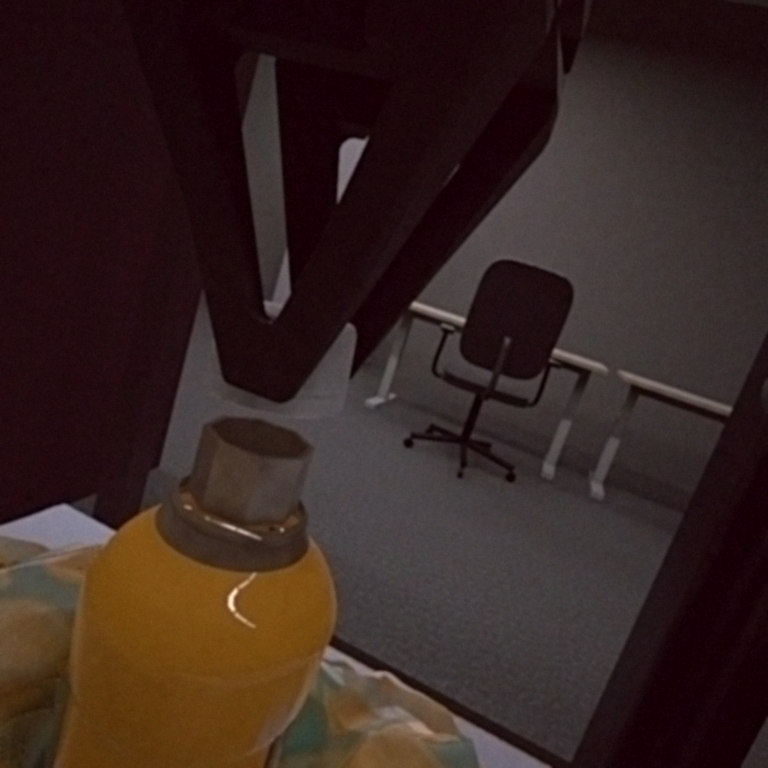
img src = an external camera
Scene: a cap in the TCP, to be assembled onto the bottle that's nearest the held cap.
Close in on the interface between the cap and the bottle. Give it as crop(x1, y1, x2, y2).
crop(150, 300, 400, 550)
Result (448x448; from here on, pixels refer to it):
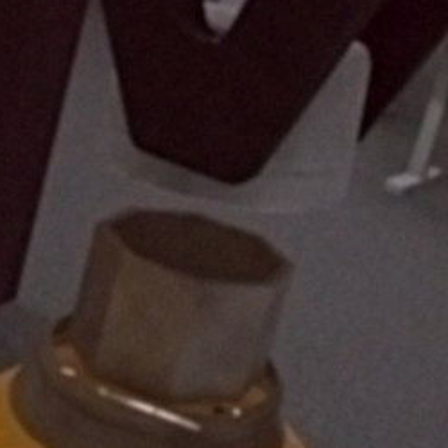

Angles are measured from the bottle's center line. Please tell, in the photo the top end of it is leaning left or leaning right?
left

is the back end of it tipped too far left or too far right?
left
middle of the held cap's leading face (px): [225, 170]
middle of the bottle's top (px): [199, 244]
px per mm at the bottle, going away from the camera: 2.7
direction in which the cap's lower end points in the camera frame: [-0.23, 0.95, 0.20]
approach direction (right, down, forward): [-0.30, 0.93, 0.19]
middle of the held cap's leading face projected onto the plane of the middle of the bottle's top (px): [203, 246]
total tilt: 4°
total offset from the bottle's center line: 0.6 mm
